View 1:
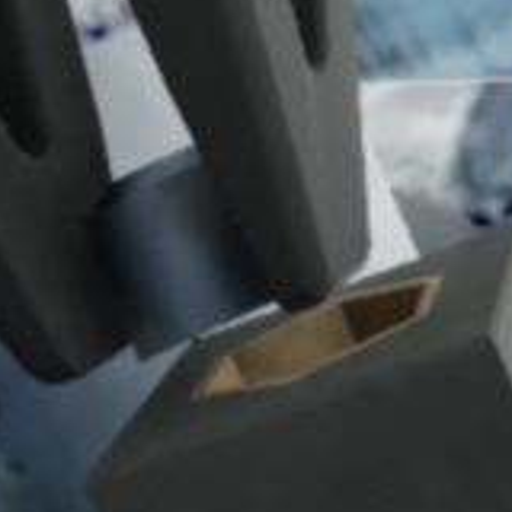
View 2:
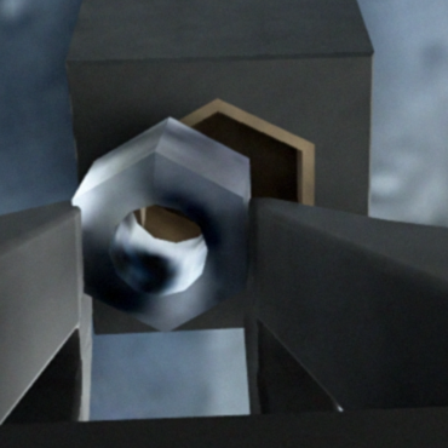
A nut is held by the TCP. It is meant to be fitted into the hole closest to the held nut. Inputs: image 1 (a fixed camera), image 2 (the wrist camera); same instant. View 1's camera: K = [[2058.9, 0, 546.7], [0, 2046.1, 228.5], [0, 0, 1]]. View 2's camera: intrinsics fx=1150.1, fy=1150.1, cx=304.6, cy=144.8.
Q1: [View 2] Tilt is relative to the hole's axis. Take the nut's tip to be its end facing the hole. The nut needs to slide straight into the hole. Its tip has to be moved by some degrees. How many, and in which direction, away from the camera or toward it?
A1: 10 degrees, toward the camera.

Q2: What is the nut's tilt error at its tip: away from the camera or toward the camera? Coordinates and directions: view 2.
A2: The tip is off by 10° away from the camera.

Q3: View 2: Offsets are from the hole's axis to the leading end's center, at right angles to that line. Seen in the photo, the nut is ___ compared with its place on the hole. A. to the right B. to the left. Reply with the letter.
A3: B

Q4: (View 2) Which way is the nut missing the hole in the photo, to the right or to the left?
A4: It's missing it to the left.

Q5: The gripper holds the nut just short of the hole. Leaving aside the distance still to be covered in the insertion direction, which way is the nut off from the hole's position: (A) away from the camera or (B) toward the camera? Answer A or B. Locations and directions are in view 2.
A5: B

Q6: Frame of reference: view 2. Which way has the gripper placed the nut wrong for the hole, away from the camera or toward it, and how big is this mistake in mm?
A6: Toward the camera, 0.9 mm.

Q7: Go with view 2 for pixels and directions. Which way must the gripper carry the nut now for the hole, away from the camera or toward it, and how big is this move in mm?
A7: Away from the camera, 0.9 mm.

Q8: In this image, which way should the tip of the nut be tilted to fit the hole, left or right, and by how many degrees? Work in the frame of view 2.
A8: Left, 5 degrees

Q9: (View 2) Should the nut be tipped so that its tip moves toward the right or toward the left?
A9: Its tip should move toward the left.

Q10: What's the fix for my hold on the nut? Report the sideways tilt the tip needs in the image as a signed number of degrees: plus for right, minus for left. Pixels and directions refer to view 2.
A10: -5°
